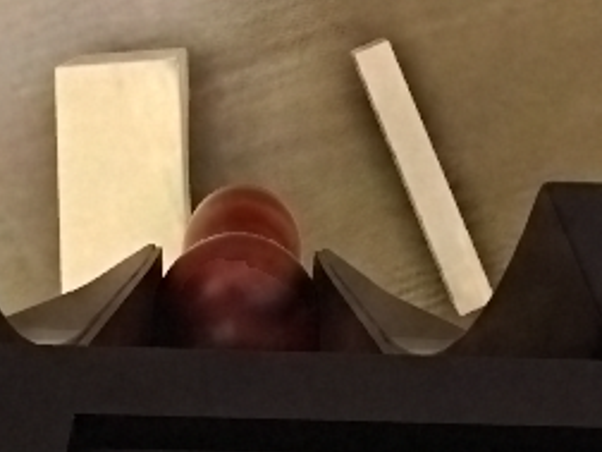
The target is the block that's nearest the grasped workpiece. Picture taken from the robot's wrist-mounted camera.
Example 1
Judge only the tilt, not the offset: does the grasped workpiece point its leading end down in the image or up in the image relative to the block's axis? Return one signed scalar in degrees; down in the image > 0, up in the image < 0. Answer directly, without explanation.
+1.0
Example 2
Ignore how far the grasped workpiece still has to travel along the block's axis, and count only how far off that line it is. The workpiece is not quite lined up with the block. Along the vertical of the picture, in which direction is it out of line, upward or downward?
Downward
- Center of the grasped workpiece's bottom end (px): (242, 242)
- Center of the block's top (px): (121, 200)
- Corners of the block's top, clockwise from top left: (53, 66), (178, 57), (192, 339), (61, 349)
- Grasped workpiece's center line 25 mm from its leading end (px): (239, 281)
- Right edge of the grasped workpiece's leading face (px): (300, 242)
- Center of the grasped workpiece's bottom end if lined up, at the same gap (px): (110, 219)
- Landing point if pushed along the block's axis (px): (243, 221)
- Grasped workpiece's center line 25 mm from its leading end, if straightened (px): (241, 283)
